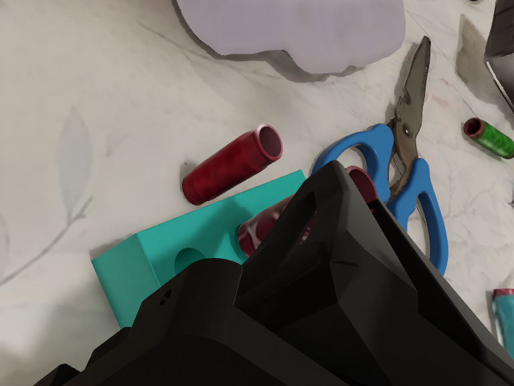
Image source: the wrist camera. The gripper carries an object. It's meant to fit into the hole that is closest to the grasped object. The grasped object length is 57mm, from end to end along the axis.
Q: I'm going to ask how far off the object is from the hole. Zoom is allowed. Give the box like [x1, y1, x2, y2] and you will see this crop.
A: [180, 200, 280, 300]
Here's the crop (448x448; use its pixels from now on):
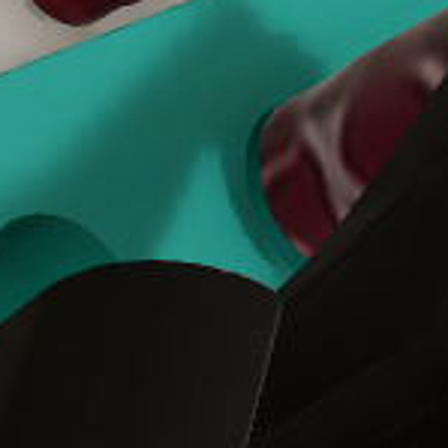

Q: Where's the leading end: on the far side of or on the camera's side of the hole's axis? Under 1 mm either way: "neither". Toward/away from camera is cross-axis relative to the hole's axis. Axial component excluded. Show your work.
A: Leading end at [323, 188], hole at [320, 196]
Gap along the axis ≈ 3.9 mm
Pushed straight in, it lands at [296, 200]
Its miss has a component of 23.7 px towards the camera
Scale that way ≈ 9.19 px/mm
Offset = 23.7 / 9.19 = 2.6 mm
So: Camera's side

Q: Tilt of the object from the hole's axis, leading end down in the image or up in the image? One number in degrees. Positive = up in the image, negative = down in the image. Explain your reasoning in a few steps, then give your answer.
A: Leading end at [323, 188]
10 mm back along its center line: [395, 154]
If it were straight, that would be at [397, 157]
The difference has a component of 2.9 px up in the image
At about 12.49 px/mm, that's 2.9 / 12.49 = 0.2 mm
Its back end leans asin(0.2 / 10) = 1° that way, so its leading end points down in the image
So: -1

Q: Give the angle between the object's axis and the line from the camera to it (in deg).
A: 39°

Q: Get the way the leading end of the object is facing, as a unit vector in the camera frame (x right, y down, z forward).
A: [-0.58, 0.34, 0.74]
